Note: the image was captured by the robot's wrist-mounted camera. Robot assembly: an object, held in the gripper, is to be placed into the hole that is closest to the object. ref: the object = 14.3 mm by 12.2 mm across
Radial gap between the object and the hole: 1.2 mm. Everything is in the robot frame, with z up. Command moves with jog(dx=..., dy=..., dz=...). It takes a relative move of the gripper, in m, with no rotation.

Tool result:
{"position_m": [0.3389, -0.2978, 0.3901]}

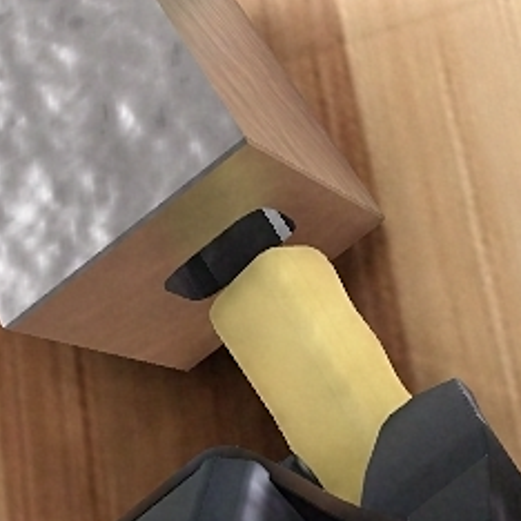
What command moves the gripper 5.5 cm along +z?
jog(dx=0.0000, dy=0.0000, dz=0.0550)
